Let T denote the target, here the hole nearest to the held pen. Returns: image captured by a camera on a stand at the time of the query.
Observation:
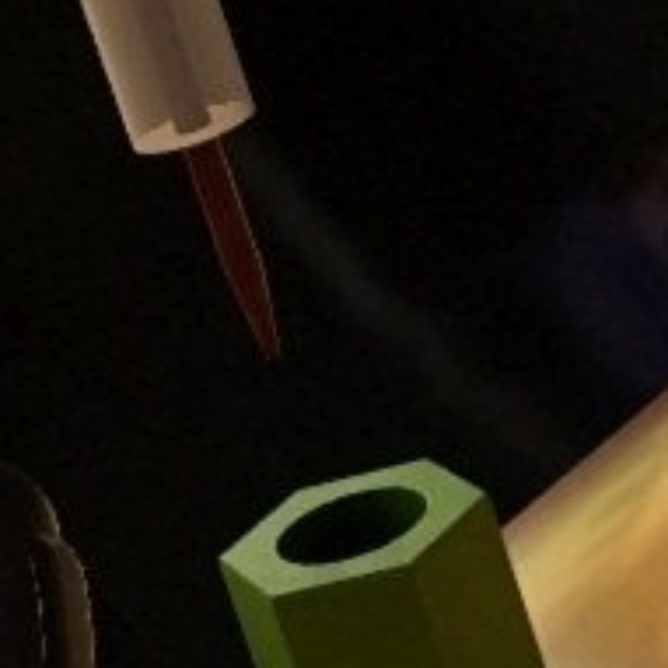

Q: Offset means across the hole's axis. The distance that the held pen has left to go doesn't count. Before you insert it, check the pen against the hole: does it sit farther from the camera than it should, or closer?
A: Closer
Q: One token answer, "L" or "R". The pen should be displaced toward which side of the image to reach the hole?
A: R
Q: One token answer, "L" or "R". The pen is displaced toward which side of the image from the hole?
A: L
